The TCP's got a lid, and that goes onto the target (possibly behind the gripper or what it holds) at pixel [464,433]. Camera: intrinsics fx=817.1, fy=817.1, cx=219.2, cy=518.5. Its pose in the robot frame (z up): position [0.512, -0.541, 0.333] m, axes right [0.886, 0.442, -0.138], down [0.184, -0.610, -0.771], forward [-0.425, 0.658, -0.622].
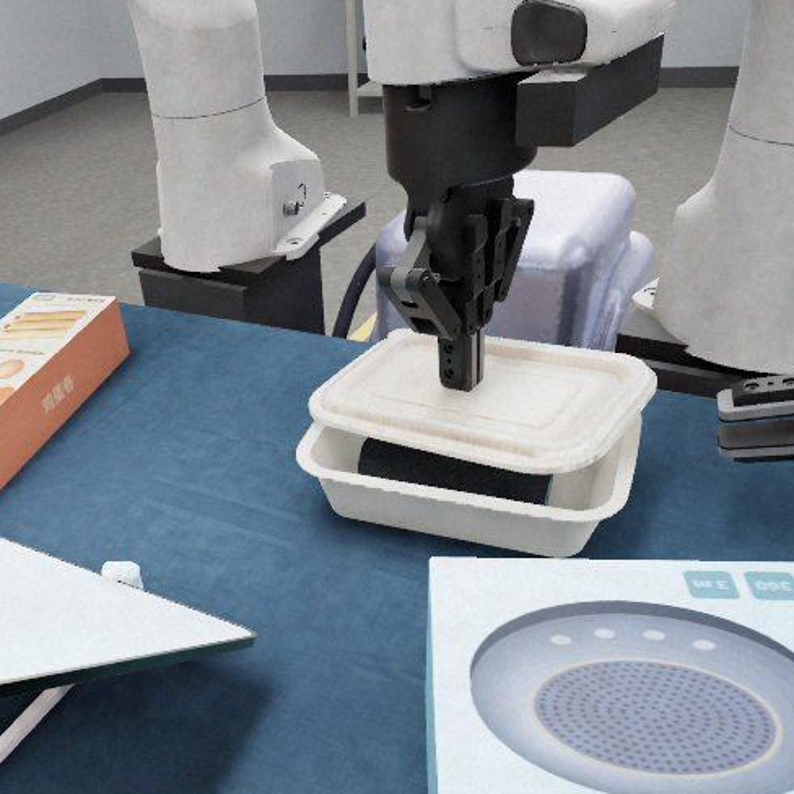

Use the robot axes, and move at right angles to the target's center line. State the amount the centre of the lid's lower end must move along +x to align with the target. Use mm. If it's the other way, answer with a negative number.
3.4

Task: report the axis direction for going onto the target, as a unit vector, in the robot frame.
[0.00, 0.00, -1.00]

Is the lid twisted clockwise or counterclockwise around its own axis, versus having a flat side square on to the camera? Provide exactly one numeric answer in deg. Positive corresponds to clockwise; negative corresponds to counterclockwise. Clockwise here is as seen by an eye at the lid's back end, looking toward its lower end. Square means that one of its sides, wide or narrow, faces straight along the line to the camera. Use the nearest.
30

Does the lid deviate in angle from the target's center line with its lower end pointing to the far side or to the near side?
near side

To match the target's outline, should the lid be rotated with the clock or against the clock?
against

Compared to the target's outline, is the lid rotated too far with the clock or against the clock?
with

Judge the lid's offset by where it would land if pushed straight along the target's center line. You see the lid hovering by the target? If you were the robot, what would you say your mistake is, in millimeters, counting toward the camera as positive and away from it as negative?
-28.6 mm

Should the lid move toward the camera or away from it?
toward
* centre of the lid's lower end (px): (471, 394)
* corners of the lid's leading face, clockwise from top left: (286, 417), (398, 331), (676, 368), (578, 487)
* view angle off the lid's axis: 61 deg
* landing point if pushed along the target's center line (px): (470, 408)
